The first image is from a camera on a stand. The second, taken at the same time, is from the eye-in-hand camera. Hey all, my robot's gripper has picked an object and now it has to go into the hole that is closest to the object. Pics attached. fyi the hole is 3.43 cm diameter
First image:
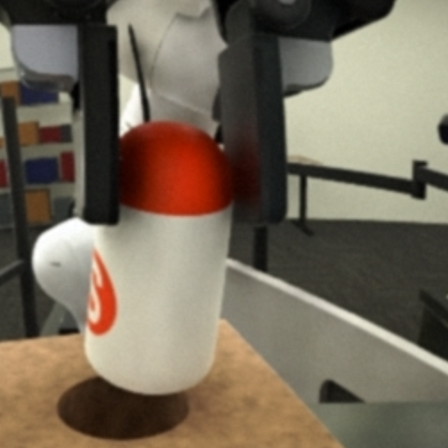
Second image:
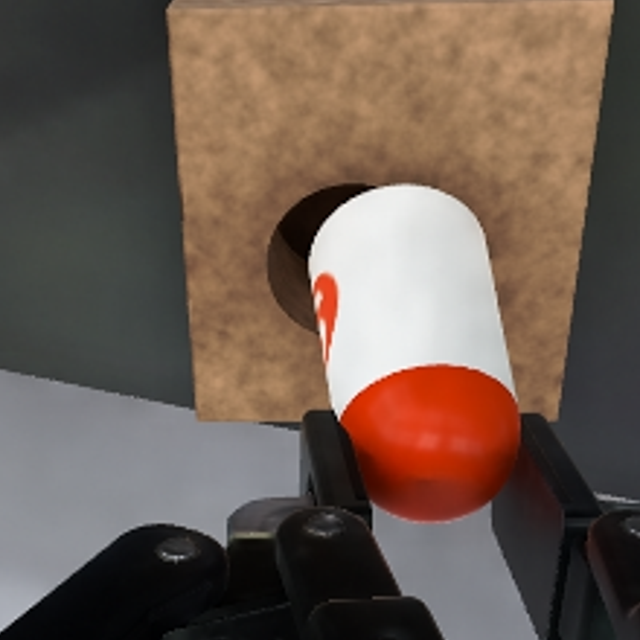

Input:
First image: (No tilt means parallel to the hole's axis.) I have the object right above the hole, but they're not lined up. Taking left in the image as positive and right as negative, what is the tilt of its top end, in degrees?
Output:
-6°
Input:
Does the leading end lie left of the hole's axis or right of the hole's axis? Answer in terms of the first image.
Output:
Right
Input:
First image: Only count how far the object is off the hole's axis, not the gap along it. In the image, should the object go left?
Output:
Yes
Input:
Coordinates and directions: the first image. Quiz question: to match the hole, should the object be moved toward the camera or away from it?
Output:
Toward it
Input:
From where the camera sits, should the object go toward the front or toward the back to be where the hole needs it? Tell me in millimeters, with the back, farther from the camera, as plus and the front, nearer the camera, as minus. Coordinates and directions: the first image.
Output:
-8.2 mm
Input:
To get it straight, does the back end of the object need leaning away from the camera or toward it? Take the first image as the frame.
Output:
Away from the camera
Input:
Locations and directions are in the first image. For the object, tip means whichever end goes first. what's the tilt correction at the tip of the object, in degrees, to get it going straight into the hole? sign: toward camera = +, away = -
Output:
+14°
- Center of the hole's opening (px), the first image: (123, 403)
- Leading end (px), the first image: (148, 355)
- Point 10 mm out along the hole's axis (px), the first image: (122, 368)
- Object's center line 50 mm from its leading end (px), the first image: (168, 172)
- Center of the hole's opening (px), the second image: (350, 265)
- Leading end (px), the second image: (395, 252)
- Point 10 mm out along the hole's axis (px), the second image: (352, 285)
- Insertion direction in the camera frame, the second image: [0.04, -0.51, 0.86]
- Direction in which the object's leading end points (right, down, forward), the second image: [-0.02, -0.71, 0.70]
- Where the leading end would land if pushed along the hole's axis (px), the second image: (392, 233)
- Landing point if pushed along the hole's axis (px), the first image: (148, 387)
